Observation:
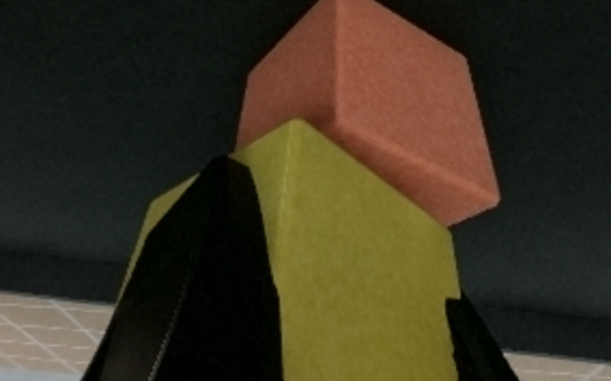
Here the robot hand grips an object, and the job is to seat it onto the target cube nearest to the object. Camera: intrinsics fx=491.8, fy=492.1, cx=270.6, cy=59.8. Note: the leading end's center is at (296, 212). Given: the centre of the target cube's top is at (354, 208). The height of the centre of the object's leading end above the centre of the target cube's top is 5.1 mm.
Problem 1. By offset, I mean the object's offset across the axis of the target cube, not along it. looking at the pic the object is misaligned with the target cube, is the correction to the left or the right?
to the right
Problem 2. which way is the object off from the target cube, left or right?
left
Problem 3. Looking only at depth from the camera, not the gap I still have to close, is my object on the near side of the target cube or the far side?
It's on the near side.
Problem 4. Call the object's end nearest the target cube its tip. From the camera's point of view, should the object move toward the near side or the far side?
Toward the far side.
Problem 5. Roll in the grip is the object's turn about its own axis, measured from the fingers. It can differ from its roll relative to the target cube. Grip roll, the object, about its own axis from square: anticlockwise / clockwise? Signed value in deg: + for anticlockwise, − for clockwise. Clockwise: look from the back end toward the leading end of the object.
-9.0
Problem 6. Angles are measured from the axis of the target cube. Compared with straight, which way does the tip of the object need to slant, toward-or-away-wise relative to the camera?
Toward the camera
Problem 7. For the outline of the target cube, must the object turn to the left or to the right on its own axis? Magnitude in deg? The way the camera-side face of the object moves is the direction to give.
left, 10.2 degrees
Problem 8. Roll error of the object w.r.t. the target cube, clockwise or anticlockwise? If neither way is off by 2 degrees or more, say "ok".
clockwise
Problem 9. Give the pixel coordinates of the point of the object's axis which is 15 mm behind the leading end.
(286, 309)
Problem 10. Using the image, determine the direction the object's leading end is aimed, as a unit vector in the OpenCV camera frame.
[0.13, -0.66, 0.74]
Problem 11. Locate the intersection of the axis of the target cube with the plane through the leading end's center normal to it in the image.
(355, 235)
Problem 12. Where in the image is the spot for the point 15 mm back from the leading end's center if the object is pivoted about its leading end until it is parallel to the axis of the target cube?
(288, 311)
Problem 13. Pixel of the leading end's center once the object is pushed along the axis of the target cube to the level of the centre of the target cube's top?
(298, 184)
